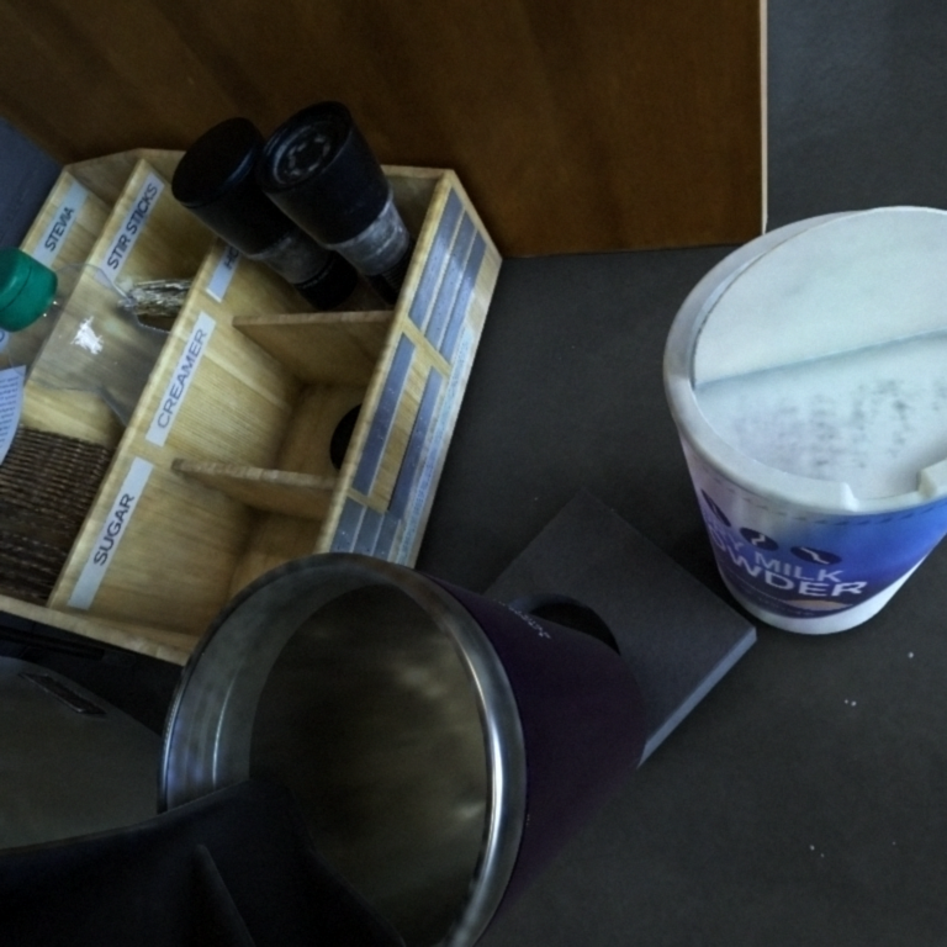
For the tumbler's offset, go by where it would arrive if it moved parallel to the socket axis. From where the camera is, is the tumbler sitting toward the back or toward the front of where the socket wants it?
front
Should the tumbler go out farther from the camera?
Yes
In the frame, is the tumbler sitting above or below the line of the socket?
Below
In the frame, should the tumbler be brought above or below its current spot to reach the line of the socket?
Above
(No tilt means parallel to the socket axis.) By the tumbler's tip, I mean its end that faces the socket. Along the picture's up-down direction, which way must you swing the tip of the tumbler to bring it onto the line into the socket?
Downward
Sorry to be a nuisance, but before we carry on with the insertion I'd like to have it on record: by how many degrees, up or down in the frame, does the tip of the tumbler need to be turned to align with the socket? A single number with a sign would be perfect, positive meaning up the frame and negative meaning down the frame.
-6°
